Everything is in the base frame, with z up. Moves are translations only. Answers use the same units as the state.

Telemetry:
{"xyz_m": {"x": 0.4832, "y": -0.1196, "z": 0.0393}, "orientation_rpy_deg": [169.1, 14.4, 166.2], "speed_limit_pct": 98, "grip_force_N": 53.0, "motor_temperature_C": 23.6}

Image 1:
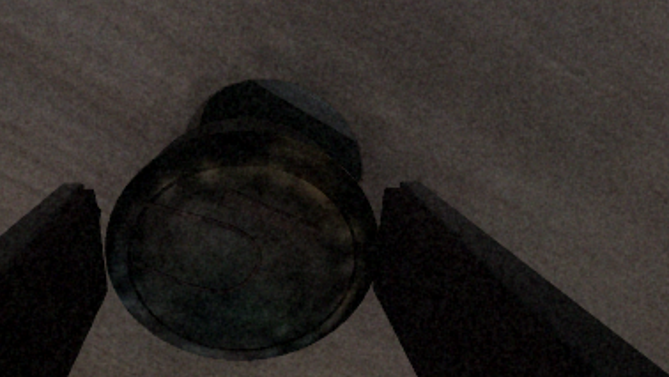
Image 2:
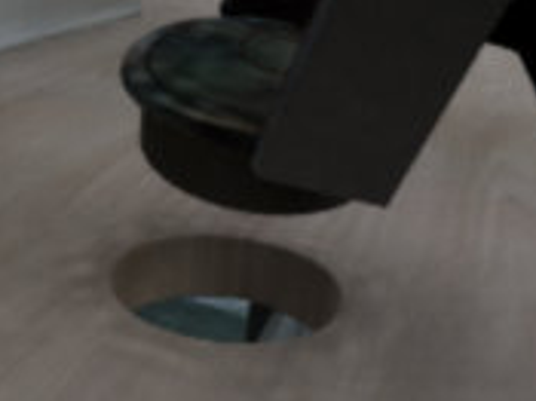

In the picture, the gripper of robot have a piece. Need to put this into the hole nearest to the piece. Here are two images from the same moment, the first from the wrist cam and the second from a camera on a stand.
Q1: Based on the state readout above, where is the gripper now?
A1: {"x": 0.4832, "y": -0.1196, "z": 0.0393}
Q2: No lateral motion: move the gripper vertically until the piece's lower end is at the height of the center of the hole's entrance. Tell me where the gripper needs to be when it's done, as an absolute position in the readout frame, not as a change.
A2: {"x": 0.4832, "y": -0.1196, "z": 0.0118}
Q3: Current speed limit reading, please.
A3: 98%
